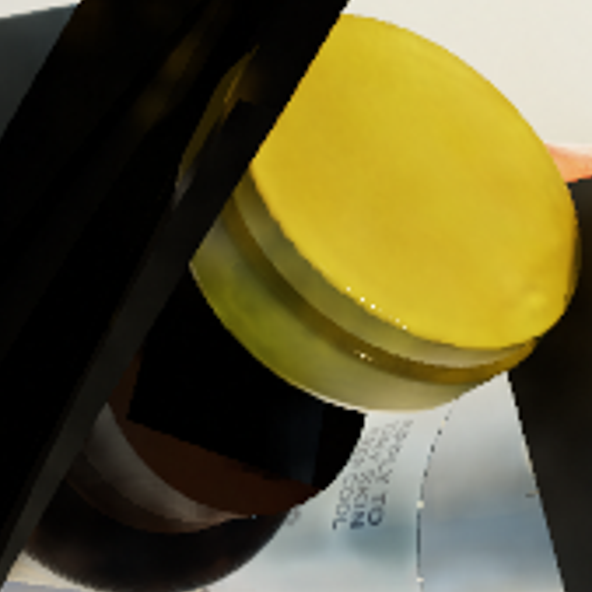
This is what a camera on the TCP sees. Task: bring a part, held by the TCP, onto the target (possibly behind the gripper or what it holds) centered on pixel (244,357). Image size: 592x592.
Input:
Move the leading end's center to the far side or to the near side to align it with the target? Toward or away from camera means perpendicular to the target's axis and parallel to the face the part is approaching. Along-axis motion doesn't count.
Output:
Near side
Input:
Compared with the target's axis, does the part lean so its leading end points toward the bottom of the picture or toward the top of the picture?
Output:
Down
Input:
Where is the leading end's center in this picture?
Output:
(355, 236)
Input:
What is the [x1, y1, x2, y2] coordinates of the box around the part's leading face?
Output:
[175, 88, 507, 415]
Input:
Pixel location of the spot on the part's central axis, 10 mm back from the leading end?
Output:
(405, 184)
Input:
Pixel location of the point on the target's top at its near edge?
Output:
(114, 424)
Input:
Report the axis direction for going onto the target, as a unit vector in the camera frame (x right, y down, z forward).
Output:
[-0.65, 0.43, 0.62]
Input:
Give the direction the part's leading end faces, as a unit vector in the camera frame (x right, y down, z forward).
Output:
[-0.53, 0.60, 0.60]
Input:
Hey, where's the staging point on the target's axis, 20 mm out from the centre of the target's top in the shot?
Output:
(369, 303)
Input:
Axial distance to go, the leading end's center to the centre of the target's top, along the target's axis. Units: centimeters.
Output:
0.73 cm
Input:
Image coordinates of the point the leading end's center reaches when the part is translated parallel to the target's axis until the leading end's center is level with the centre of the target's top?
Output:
(315, 258)
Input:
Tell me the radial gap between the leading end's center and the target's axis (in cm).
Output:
1.58
